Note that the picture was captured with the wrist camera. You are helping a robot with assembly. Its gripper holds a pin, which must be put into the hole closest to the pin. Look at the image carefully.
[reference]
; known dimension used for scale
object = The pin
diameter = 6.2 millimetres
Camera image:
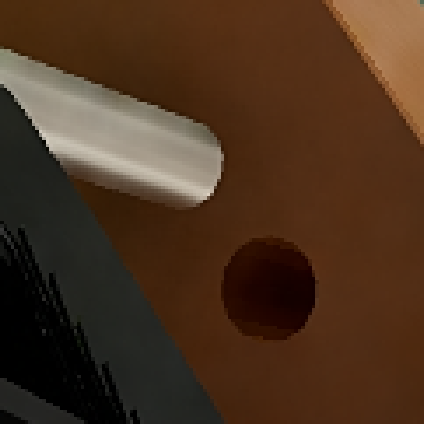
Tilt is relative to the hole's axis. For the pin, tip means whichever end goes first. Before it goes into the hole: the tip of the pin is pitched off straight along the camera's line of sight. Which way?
Toward the lens

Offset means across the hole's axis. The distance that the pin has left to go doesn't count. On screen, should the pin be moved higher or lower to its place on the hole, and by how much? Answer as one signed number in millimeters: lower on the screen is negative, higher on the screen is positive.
-7 mm

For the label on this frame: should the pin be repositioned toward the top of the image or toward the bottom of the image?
Bottom

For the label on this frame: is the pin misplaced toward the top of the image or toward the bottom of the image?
Top
